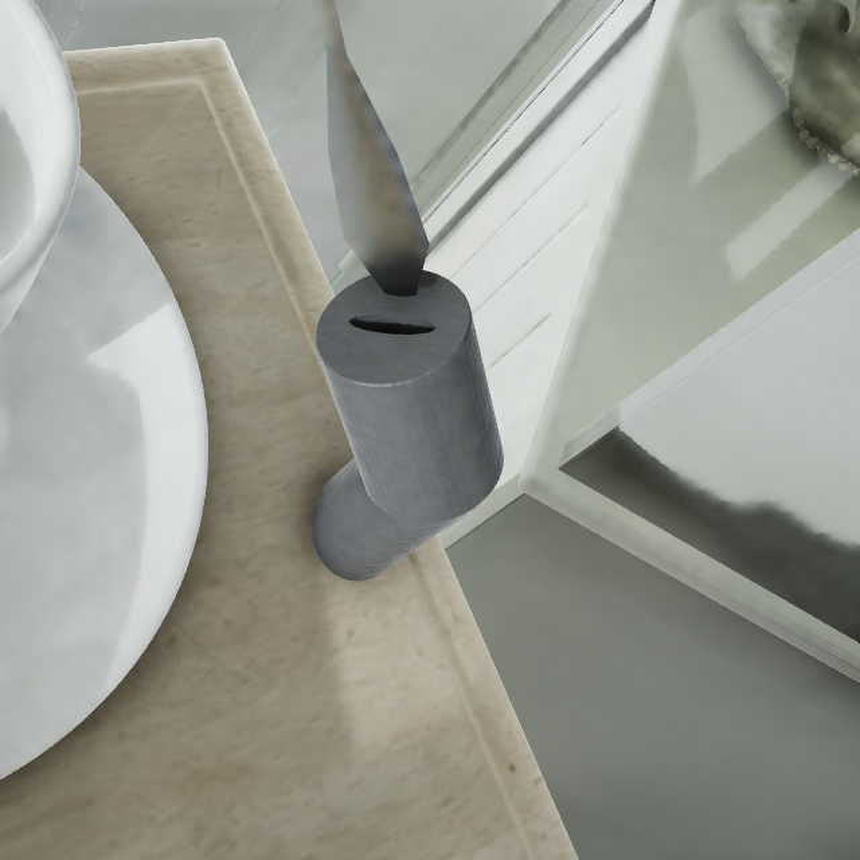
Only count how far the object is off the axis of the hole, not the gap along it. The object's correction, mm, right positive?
-3.3 mm
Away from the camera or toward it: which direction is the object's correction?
Toward the camera.
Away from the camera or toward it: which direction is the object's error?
Away from the camera.
